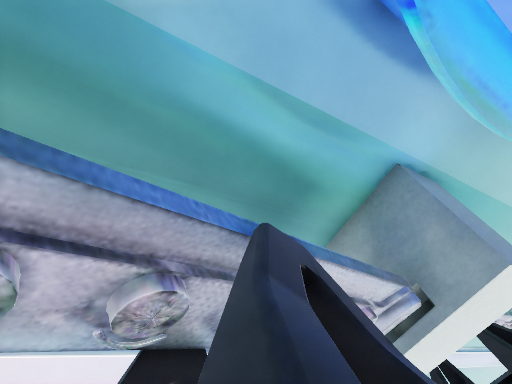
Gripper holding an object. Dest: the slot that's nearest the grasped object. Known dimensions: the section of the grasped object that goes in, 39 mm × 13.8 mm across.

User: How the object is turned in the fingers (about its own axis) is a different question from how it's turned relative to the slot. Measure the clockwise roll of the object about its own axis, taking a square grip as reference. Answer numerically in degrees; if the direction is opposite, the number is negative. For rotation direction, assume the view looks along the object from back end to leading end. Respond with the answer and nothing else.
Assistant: -3
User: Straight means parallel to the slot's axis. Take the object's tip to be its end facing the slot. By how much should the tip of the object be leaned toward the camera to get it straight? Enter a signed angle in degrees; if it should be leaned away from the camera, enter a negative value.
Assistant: 14°
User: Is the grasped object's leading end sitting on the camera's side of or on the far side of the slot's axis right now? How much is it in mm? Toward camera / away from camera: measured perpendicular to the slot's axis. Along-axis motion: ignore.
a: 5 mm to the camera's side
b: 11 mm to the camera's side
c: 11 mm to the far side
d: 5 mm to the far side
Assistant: b
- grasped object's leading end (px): x=382, y=316
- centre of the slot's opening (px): x=399, y=317
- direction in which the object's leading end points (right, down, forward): [0.65, 0.30, 0.70]
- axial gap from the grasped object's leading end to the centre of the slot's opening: 30 mm
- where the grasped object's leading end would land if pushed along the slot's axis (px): x=418, y=319
